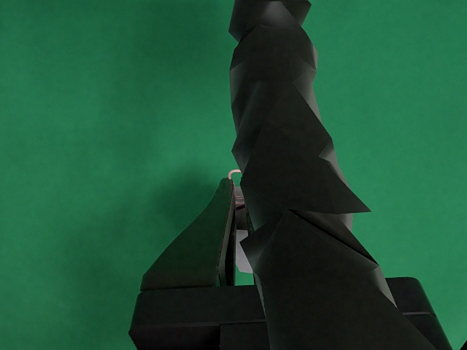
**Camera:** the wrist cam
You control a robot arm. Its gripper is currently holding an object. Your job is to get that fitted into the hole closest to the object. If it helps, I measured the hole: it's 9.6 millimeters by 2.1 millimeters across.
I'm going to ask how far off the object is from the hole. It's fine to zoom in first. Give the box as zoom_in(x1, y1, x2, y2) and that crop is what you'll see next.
zoom_in(190, 140, 290, 240)
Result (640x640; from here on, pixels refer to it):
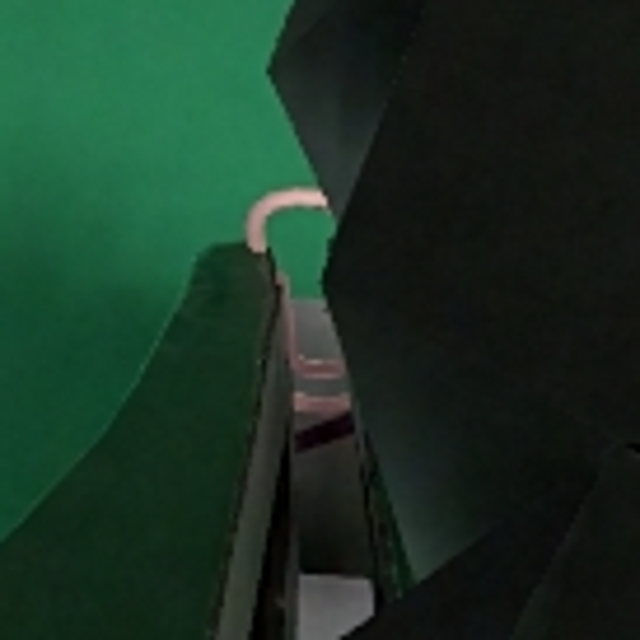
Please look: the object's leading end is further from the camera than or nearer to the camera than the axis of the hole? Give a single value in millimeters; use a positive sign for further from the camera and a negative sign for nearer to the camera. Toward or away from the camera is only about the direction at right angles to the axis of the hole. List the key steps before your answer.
Leading end at (328, 410), hole at (334, 429)
Gap along the axis ≈ 0.6 mm
Pushed straight in, it lands at (330, 415)
Its miss has a component of 14.5 px further from the camera
Scale that way ≈ 9.35 px/mm
Offset = 14.5 / 9.35 = 1.6 mm
Answer: +1.6
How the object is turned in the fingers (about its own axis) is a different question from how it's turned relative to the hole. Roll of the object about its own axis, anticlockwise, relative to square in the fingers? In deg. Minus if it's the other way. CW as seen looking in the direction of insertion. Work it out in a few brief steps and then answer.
Across its leading end, its midline runs from (289, 411) to (368, 408)
Square in the fingers, that would run from (289, 412) to (368, 407)
So it's rolled about 1° clockwise
Answer: -1
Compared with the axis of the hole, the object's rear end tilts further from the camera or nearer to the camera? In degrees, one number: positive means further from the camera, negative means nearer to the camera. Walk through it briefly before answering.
Leading end at (328, 410)
20 mm back along its center line: (313, 262)
If it were straight, that would be at (252, 222)
The difference has a component of 49.3 px nearer to the camera
At about 9.3 px/mm, that's 49.3 / 9.3 = 5.3 mm
Its rear end leans asin(5.3 / 20) = 15° that way, so its leading end points further from the camera
Answer: -15
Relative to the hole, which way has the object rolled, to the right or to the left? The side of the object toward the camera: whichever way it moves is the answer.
Left
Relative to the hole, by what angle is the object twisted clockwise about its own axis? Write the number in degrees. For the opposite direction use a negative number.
+14
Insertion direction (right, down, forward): [0.28, 0.71, 0.64]
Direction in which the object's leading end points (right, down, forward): [0.07, 0.58, 0.81]
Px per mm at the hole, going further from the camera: 9.4
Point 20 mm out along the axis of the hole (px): (258, 242)
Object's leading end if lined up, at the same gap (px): (332, 424)
